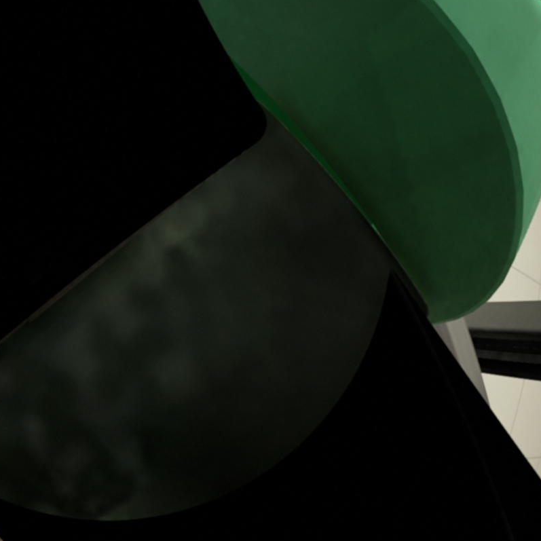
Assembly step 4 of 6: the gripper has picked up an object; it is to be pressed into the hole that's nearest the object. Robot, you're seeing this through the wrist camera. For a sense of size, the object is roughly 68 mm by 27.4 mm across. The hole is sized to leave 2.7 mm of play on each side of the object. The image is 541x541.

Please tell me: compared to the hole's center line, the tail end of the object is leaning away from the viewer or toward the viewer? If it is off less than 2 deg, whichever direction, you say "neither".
Away
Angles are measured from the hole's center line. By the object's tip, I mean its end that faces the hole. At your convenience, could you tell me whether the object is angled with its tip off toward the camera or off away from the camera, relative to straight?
Toward
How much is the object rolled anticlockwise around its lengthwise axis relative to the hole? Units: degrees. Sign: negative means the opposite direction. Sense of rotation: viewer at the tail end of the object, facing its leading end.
0
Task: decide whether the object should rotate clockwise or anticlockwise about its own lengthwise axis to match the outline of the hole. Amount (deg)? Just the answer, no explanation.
0 deg
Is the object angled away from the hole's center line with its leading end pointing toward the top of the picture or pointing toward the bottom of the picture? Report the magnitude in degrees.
Up, 1 deg
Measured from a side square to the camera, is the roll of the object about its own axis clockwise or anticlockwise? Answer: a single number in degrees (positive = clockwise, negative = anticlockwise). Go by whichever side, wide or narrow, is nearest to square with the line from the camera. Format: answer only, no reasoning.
15
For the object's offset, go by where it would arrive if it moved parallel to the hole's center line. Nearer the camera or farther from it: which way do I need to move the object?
Farther from it.
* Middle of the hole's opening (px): (277, 160)
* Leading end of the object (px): (332, 213)
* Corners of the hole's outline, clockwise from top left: (198, 20), (403, 260), (333, 269), (175, 86)
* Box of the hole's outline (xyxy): [175, 20, 403, 269]
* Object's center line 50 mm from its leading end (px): (183, 367)
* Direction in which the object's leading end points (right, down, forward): [0.69, -0.67, 0.26]
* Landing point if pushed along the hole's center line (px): (338, 208)
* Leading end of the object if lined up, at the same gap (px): (272, 164)
